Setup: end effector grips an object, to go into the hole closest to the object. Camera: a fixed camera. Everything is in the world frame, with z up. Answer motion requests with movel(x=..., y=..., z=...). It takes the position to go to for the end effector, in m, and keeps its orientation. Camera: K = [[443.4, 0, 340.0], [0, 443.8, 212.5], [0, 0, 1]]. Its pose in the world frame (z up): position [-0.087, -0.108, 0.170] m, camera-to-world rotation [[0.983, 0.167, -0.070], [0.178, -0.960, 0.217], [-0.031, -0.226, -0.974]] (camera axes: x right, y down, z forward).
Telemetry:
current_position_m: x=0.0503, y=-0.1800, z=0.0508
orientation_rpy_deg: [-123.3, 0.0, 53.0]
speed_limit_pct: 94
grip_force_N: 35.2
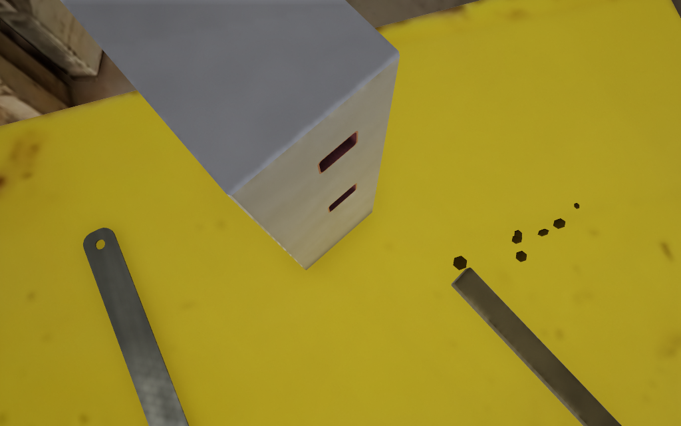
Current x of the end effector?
0.0503
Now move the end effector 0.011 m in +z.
movel(x=0.0503, y=-0.1800, z=0.0618)
